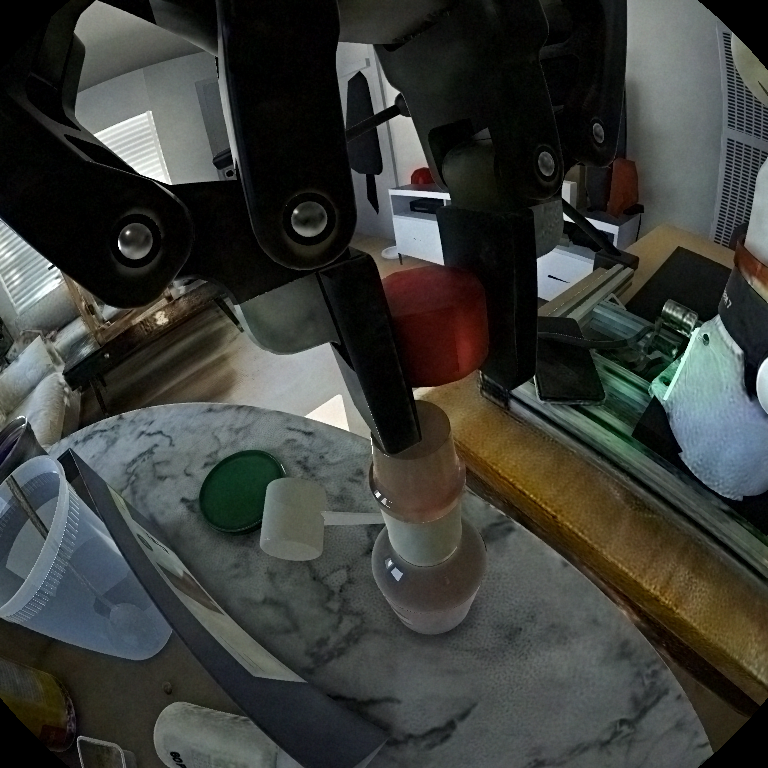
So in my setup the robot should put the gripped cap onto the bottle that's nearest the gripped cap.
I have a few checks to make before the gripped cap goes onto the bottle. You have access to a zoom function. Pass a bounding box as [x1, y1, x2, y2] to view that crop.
[270, 200, 550, 480]
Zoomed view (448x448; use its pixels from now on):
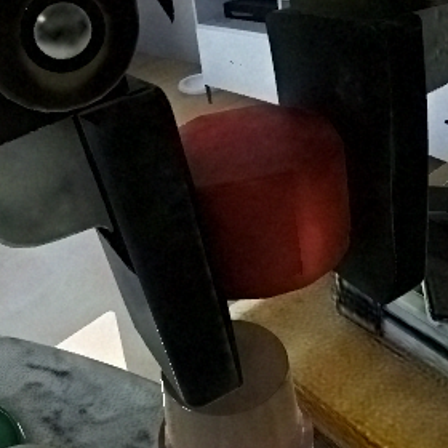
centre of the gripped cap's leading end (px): (257, 240)
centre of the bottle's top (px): (223, 363)
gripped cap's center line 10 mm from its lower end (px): (244, 173)
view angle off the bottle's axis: 42°
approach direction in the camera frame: [0.15, 0.75, 0.65]
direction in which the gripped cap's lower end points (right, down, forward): [0.23, 0.77, 0.59]
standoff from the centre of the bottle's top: 15.0 mm
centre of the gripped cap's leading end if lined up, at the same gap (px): (211, 281)
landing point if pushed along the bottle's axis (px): (263, 322)
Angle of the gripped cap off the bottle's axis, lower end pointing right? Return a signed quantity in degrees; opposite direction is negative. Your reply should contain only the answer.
+5
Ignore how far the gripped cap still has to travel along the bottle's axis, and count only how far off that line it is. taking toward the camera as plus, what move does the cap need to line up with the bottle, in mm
+7.3 mm
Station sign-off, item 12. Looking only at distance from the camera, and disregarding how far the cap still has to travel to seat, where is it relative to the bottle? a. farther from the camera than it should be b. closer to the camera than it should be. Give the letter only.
a
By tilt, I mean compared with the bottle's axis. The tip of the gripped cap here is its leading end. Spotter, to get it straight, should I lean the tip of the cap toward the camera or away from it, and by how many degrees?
Away from the camera, 3°
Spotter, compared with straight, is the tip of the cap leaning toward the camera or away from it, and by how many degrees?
Toward the camera, 3°
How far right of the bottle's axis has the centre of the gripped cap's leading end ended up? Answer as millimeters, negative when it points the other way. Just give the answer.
+6.3
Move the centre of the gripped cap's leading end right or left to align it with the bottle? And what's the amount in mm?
6.3 mm left
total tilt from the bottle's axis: 6°
